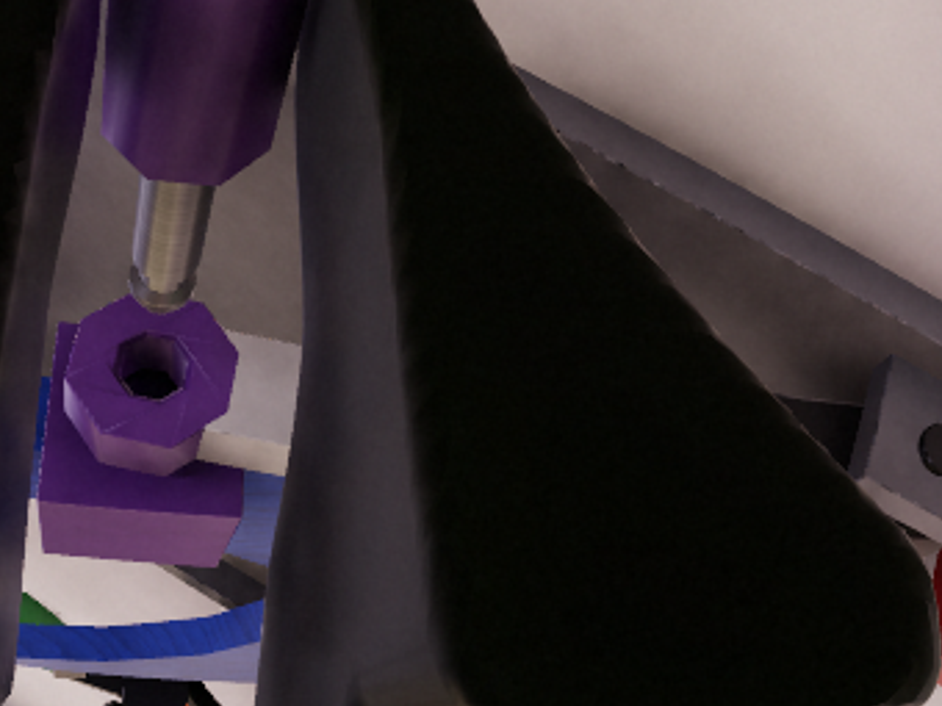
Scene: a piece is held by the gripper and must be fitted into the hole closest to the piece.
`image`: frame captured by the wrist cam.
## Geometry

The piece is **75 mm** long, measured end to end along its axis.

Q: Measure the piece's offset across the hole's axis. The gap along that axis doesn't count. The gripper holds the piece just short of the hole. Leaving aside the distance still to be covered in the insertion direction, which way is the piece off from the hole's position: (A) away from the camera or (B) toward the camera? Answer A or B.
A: A
